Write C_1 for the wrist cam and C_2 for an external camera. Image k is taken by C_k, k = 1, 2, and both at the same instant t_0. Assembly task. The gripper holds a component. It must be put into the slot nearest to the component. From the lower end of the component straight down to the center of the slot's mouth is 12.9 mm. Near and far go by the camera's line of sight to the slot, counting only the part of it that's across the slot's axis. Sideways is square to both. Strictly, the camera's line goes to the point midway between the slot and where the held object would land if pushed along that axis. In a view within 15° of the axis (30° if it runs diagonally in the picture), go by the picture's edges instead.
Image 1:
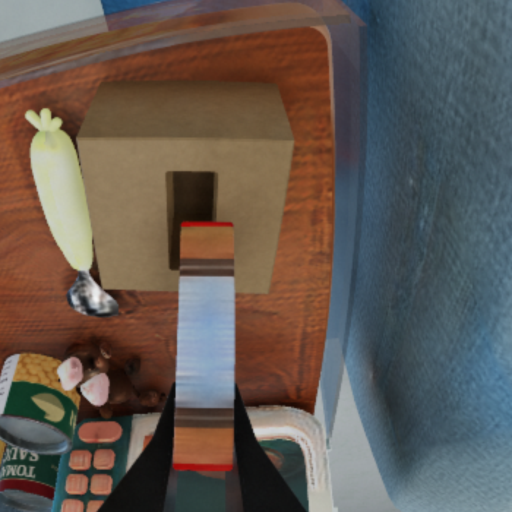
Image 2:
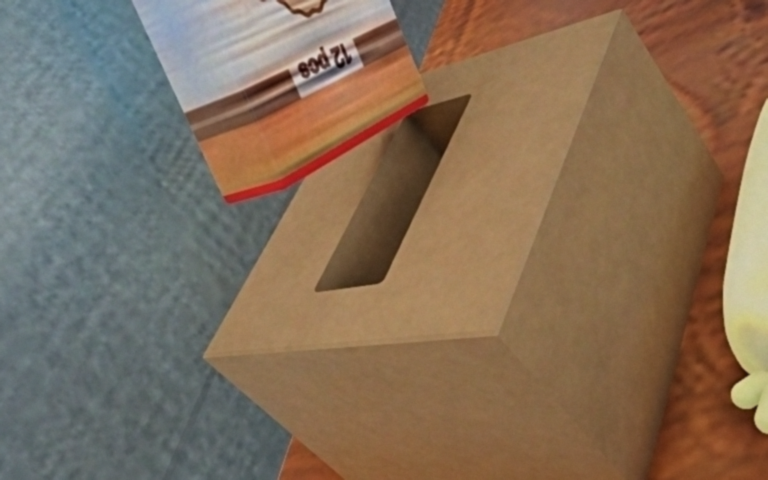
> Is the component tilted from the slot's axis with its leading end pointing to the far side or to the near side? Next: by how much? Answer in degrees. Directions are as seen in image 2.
Near side, 17 deg
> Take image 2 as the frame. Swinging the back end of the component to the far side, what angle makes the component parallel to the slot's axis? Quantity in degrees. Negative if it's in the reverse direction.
-17
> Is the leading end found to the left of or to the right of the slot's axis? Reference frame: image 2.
Left
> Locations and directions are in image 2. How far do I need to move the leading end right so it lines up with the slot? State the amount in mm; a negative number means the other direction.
4.0
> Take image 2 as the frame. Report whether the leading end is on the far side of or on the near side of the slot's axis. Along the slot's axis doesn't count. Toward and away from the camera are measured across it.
Far side
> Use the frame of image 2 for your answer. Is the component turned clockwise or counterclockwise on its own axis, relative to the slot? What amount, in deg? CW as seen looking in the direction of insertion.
Counterclockwise, 1 deg
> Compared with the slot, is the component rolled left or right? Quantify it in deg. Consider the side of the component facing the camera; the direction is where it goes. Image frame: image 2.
Right, 1 deg
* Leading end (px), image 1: [207, 248]
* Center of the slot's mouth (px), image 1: [191, 225]
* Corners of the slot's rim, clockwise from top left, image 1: [165, 170], [218, 171], [213, 271], [169, 270]
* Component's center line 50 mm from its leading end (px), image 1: [204, 389]
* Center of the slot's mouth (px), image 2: [395, 189]
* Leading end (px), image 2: [334, 150]
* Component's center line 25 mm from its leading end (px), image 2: [282, 29]
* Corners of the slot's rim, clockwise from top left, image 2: [406, 112], [473, 92], [382, 283], [312, 292]
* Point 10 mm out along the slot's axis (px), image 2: [365, 154]
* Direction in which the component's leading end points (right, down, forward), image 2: [0.38, 0.90, 0.23]
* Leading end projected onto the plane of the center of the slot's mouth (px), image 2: [373, 194]
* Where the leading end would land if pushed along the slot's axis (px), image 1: [207, 225]
